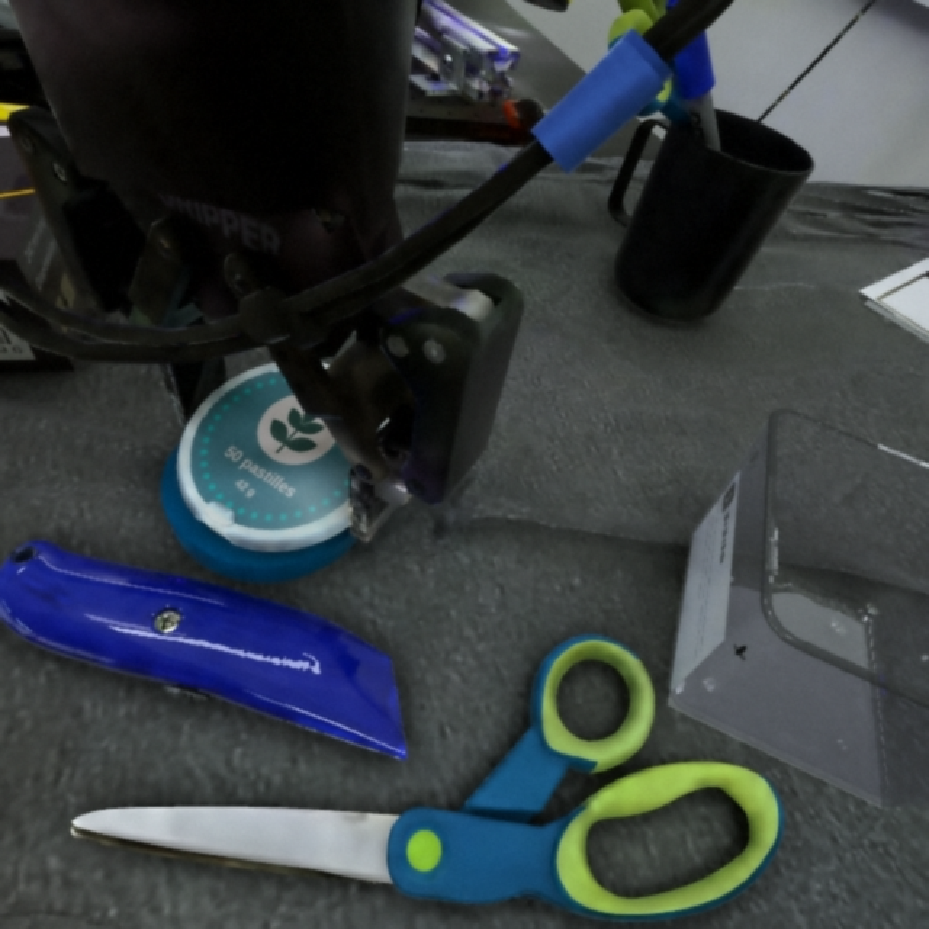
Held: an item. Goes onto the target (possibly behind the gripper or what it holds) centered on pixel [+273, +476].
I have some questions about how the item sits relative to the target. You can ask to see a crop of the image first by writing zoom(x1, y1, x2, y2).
zoom(60, 240, 530, 710)
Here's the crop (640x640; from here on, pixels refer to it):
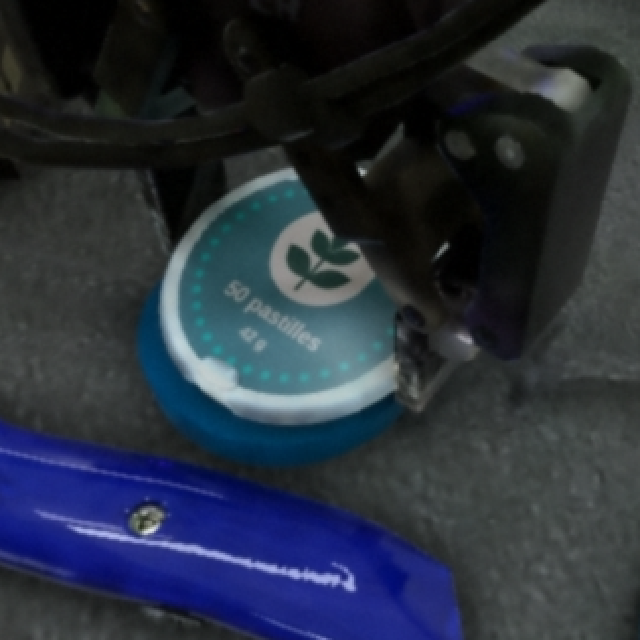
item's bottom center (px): (311, 287)
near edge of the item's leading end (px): (327, 421)
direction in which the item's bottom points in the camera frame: [-0.02, 0.45, 0.89]
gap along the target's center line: 13.6 mm
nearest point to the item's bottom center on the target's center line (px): (288, 291)
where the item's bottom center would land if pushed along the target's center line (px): (312, 318)
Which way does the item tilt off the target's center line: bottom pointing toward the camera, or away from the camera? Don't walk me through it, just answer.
away
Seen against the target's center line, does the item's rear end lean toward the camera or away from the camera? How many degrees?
toward, 10 degrees
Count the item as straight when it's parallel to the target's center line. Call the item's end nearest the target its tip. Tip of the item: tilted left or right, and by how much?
Right by 13°
